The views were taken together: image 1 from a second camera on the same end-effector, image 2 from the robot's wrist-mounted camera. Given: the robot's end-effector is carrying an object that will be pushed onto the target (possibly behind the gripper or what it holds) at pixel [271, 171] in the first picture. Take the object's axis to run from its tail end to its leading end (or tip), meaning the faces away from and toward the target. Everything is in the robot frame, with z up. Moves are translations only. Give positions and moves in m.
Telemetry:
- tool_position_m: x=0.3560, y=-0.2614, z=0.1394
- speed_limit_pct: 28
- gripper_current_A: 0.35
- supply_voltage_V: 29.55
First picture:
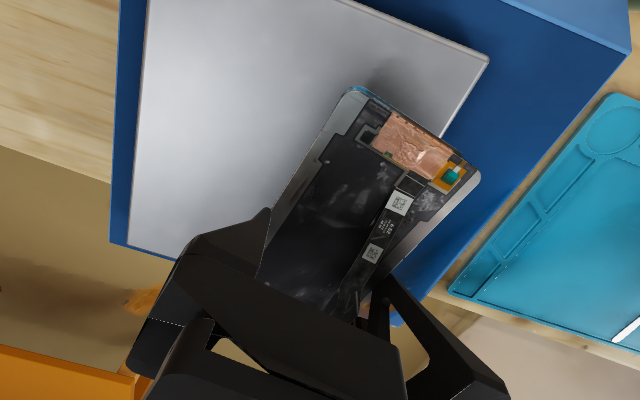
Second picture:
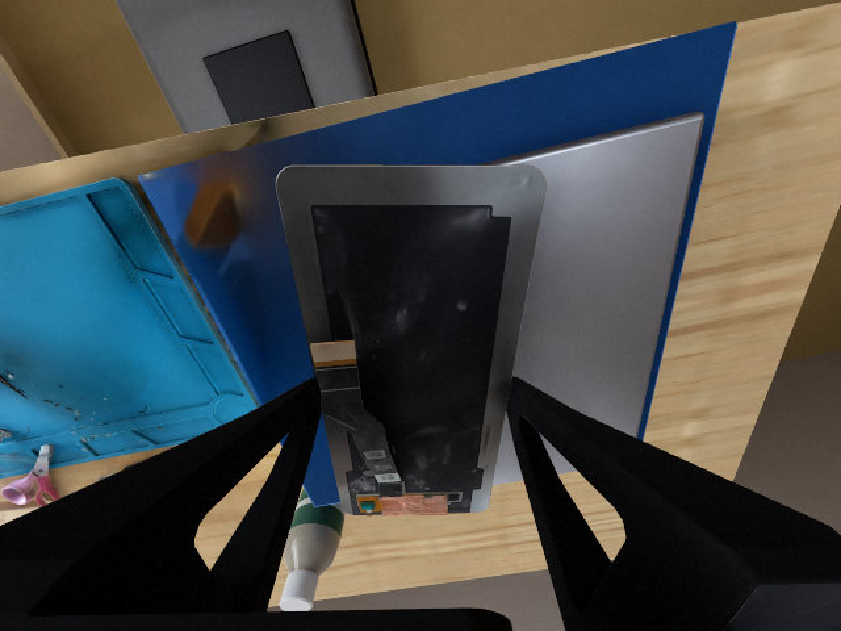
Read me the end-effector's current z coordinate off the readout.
0.1394 m
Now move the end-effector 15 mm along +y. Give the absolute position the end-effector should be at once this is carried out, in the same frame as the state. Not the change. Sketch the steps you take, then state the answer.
Now at x=0.3560, y=-0.2614, z=0.1394
Move by x=0.0000, y=0.0150, z=0.0000
x: 0.3560 + 0.0000 = 0.3560
y: -0.2614 + 0.0150 = -0.2464
z: 0.1394 + 0.0000 = 0.1394
=> x=0.3560, y=-0.2464, z=0.1394
